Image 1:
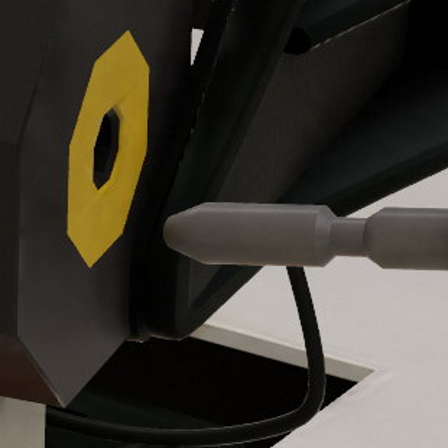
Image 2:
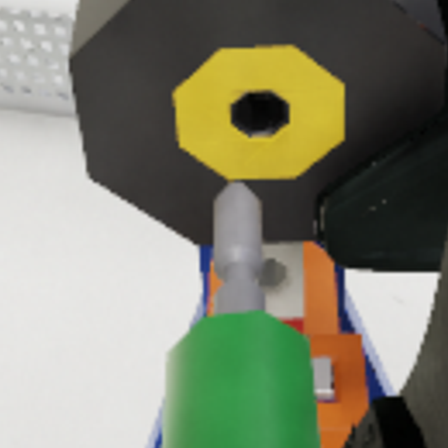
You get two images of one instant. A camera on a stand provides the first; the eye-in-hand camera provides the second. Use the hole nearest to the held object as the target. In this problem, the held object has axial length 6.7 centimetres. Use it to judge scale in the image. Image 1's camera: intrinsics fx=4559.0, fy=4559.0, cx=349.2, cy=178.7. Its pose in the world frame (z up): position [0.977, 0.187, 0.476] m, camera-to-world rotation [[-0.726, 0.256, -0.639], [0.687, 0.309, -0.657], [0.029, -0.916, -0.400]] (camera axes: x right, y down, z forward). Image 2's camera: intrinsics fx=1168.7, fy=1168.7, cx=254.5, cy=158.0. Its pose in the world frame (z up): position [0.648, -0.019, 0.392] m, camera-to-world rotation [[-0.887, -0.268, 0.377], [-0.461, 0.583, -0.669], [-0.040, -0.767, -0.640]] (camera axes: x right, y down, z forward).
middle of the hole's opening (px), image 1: [107, 148]
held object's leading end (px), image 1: [167, 231]
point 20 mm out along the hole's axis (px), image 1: [300, 182]
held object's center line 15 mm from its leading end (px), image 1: [312, 235]
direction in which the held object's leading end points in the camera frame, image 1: [-0.95, -0.02, 0.31]
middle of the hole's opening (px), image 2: [260, 115]
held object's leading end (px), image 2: [236, 190]
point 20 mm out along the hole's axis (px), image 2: [265, 221]
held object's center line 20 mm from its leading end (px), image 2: [239, 286]
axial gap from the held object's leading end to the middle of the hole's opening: 7.7 mm
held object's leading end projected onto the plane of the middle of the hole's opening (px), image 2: [235, 151]
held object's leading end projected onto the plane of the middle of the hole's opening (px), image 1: [93, 218]
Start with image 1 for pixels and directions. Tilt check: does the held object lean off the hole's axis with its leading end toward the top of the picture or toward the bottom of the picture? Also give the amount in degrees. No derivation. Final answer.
8° down
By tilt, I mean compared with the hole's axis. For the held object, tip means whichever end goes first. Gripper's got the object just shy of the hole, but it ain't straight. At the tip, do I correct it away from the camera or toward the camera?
Toward
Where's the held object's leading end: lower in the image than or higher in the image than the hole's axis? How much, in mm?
7.0 mm lower
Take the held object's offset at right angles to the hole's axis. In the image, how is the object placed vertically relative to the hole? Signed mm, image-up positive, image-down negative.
-7.0 mm
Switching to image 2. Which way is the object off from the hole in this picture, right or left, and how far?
Left, 3.4 mm
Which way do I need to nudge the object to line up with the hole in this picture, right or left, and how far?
Right, 3.4 mm
